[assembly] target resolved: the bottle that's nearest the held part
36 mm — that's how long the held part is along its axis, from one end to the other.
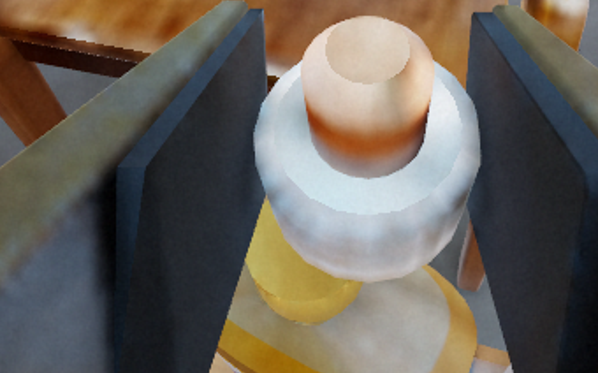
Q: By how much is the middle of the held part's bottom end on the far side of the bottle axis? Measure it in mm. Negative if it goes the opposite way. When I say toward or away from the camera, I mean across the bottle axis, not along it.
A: -5.4
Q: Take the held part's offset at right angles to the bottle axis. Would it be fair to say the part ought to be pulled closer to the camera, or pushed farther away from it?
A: pushed
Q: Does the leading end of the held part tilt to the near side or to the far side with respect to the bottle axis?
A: far side
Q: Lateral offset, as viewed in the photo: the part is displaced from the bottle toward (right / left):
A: Right
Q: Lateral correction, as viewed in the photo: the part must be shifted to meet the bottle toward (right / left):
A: Left
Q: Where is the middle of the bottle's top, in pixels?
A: (304, 240)
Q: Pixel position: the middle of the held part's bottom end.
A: (367, 184)
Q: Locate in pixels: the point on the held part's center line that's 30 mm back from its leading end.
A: (367, 79)
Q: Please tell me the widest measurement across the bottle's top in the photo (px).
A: 122 px
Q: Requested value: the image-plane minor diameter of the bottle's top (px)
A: 113 px
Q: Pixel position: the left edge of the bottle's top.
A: (243, 249)
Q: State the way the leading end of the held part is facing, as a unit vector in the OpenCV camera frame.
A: [0.01, 0.54, 0.84]
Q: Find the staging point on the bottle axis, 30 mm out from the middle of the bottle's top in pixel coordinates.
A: (287, 171)
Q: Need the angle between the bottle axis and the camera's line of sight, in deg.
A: 23°
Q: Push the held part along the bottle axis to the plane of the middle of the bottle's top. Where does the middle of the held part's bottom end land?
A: (369, 255)
